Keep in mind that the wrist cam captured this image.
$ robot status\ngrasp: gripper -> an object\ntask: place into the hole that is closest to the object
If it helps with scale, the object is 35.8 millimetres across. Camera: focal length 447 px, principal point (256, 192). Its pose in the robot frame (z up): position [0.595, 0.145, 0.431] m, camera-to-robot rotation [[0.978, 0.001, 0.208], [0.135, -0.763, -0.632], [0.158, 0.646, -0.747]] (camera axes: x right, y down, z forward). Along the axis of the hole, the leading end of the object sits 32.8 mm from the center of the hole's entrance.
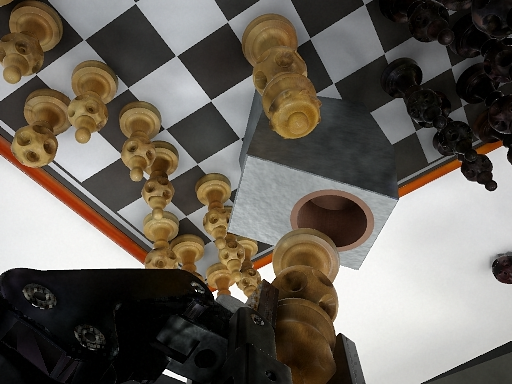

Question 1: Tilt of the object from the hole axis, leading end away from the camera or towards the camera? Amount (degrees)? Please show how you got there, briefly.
If it were straight, the object would be seen about 46° from end-on
It's seen about 21° from end-on
Its tail end leans 46 - 21 = 25° towards the camera, so its leading end points away from the camera
Answer: Away, 25°
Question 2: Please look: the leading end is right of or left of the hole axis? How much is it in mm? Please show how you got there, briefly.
Leading end at (305, 259), hole at (331, 222)
Gap along the axis ≈ 32.8 mm
Pushed straight in, it lands at (311, 219)
Its miss has a component of 20.4 px left
Scale that way ≈ 1.72 px/mm
Offset = 20.4 / 1.72 = 11.9 mm
Answer: Left, 11.9 mm
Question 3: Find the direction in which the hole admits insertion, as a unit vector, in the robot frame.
[0.34, 0.00, -0.94]
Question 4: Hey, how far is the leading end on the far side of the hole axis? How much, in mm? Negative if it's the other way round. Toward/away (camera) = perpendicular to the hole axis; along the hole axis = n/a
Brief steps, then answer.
Leading end at (305, 259), hole at (331, 222)
Gap along the axis ≈ 32.8 mm
Pushed straight in, it lands at (311, 219)
Its miss has a component of 1.0 px towards the camera
Scale that way ≈ 1.28 px/mm
Offset = 1.0 / 1.28 = 0.8 mm
Answer: -0.8
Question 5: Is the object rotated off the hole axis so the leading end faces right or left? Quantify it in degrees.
Left, 1°
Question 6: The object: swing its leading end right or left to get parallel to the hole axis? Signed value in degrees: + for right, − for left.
+1
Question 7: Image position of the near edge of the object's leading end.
(308, 227)
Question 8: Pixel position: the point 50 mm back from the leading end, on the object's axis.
(301, 301)
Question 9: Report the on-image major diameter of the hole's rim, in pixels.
71 px
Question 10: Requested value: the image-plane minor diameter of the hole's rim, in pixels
52 px
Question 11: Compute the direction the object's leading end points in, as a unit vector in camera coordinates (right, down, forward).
[0.15, -0.21, 0.97]
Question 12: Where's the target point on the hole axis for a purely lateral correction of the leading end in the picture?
(328, 263)
